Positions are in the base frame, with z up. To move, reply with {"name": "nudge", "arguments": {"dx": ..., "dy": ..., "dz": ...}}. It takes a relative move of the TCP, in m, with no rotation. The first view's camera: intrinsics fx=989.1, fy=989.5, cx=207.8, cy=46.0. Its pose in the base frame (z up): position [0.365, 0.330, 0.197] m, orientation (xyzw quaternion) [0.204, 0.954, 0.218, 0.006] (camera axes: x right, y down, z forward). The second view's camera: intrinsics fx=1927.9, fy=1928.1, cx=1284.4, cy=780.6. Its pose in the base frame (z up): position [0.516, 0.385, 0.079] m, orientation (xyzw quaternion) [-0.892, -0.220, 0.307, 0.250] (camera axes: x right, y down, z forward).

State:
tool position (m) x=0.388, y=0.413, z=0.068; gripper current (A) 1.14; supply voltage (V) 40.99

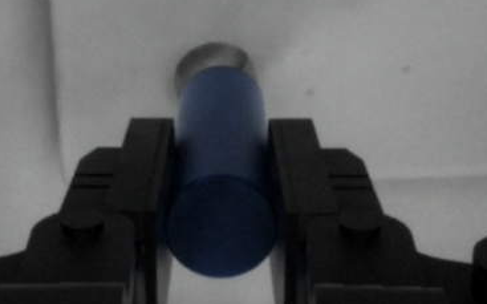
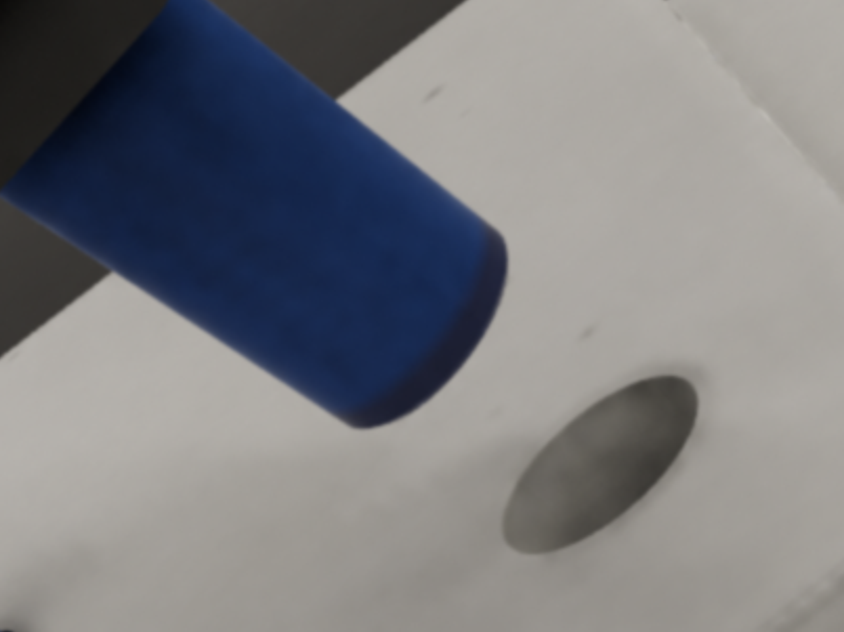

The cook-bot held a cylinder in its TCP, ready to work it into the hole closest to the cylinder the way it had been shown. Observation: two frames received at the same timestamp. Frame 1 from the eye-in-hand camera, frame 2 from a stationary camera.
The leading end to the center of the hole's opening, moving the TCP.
{"name": "nudge", "arguments": {"dx": 0.001, "dy": 0.002, "dz": -0.014}}
